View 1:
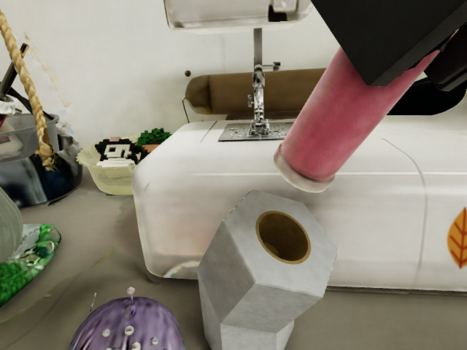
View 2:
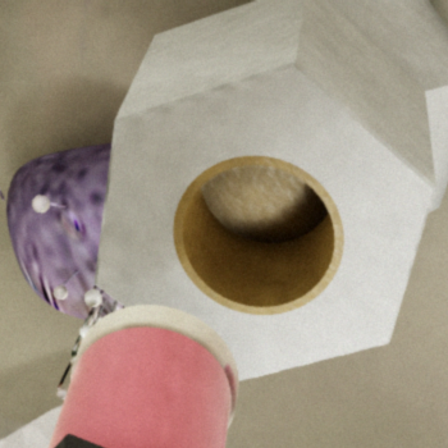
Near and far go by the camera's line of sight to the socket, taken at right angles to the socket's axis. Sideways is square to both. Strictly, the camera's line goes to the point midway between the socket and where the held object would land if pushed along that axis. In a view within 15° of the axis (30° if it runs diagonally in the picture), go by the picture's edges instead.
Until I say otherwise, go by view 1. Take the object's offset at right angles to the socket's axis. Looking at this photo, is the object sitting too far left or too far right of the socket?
It's sitting too far left.
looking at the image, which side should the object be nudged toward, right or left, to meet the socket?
right
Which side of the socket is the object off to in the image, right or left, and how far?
Left, 9.4 mm
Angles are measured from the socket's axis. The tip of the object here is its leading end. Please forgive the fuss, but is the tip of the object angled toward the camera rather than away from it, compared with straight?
No
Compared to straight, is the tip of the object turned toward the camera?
No
